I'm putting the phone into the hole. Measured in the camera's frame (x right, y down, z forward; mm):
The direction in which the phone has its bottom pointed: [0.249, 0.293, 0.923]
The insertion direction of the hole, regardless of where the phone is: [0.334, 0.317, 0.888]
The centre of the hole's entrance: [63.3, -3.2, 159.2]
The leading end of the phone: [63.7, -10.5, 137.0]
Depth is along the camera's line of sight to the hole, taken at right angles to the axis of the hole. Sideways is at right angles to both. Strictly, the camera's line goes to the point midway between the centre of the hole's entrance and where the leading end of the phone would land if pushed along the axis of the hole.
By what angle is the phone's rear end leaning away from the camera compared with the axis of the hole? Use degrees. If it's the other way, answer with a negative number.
-1

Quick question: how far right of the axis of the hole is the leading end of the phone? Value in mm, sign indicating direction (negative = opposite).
8.0

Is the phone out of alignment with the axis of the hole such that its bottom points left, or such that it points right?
Left
